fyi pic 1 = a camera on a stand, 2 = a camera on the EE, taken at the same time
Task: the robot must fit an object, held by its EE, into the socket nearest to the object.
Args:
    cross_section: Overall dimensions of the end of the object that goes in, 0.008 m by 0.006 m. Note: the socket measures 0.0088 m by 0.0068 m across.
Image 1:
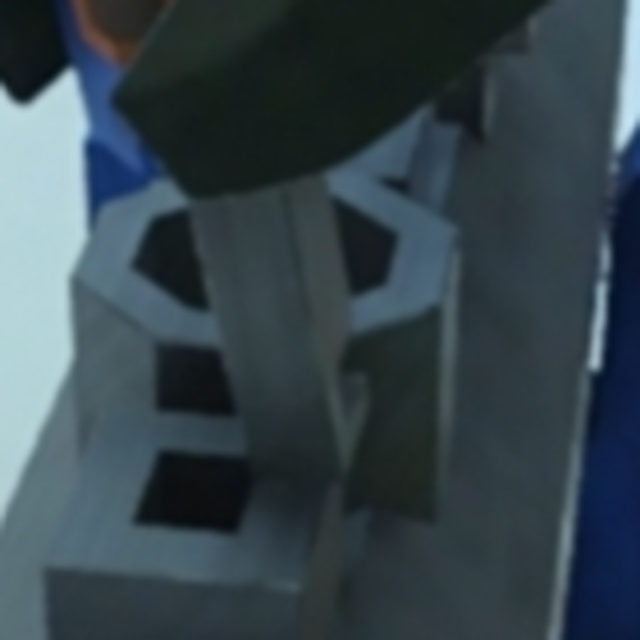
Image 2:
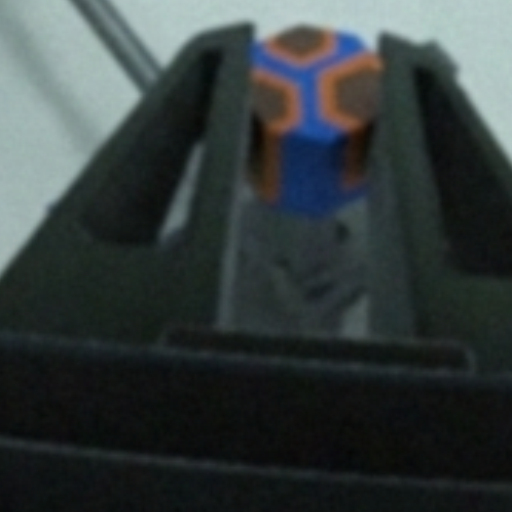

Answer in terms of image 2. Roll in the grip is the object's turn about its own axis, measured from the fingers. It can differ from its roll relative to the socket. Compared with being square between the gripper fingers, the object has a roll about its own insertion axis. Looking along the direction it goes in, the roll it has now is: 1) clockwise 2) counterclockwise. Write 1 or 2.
2

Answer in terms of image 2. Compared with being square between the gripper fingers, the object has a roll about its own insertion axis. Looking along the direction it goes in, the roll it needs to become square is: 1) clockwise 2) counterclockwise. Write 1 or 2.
1

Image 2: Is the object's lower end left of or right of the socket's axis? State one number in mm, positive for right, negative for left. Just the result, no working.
-1.9

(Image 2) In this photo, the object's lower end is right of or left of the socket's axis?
Left

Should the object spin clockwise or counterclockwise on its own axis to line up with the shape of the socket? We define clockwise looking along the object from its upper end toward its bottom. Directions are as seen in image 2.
Counterclockwise

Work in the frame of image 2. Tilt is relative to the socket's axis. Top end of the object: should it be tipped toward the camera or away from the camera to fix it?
toward

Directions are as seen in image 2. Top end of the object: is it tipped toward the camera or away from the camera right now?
away

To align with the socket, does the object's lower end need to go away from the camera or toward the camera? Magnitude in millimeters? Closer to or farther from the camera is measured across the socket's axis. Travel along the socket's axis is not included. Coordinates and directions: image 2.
Away, 7.6 mm

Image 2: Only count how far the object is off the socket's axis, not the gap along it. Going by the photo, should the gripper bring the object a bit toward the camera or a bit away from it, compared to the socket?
A bit away from the camera, 7.6 mm.

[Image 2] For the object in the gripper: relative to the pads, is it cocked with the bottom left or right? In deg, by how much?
Right, 2°
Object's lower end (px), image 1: (311, 441)
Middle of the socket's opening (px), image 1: (197, 491)
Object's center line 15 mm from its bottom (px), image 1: (272, 256)
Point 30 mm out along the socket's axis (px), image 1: (186, 53)
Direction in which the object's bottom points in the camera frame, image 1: [0.22, 0.75, 0.62]
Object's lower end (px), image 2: (297, 268)
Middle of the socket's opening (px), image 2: (316, 224)
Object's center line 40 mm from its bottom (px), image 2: (312, 90)
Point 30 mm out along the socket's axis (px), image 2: (328, 140)
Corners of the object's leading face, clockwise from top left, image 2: (264, 257), (300, 238), (330, 280), (294, 299)
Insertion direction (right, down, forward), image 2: [-0.04, 0.38, 0.92]
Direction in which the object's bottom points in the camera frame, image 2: [-0.05, 0.57, 0.82]
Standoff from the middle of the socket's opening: 1.7 mm
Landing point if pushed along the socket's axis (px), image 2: (297, 272)
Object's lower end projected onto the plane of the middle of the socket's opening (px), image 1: (311, 463)
